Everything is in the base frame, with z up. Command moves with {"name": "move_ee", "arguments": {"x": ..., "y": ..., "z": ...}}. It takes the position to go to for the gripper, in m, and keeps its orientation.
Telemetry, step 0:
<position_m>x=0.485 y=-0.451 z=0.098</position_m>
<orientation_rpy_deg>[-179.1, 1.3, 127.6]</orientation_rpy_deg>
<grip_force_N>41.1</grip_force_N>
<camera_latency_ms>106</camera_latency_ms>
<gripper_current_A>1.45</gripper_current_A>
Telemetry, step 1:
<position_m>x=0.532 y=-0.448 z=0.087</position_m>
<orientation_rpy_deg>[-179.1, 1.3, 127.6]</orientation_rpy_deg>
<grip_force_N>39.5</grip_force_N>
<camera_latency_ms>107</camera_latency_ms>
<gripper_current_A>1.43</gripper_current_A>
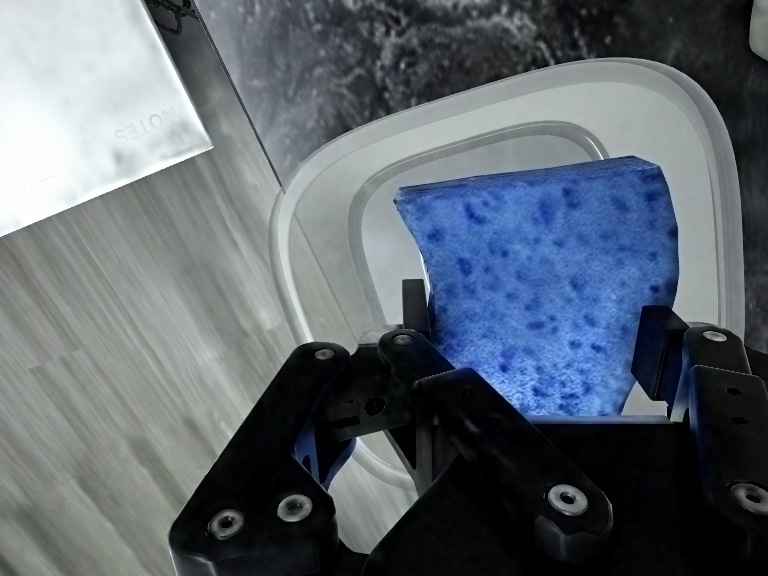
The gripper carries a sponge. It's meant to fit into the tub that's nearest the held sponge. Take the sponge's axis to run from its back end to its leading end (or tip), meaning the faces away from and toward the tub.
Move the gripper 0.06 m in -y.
{"name": "move_ee", "arguments": {"x": 0.532, "y": -0.508, "z": 0.087}}
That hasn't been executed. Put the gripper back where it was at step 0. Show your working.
Now at x=0.532 y=-0.448 z=0.087
Move by x=-0.047 y=-0.003 z=0.011
x: 0.532 - 0.047 = 0.485
y: -0.448 - 0.003 = -0.451
z: 0.087 + 0.011 = 0.098
=> {"name": "move_ee", "arguments": {"x": 0.485, "y": -0.451, "z": 0.098}}
